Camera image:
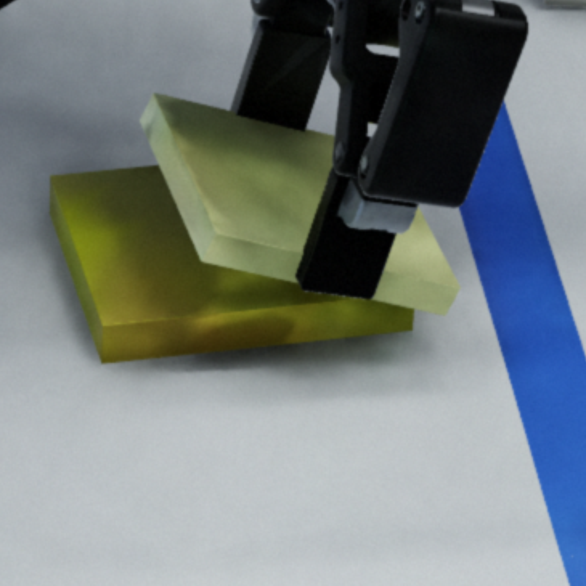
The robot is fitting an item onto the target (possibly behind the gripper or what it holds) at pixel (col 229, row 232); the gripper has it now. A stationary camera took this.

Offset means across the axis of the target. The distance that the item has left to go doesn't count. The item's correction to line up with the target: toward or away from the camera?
Away
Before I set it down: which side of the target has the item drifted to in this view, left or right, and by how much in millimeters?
Right, 17 millimeters
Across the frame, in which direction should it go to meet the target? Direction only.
left
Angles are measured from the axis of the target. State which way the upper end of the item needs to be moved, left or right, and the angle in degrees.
Left, 20 degrees
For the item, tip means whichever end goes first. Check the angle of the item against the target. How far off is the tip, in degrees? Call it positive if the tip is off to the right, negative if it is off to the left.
-20°
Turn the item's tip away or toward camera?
away
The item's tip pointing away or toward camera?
toward
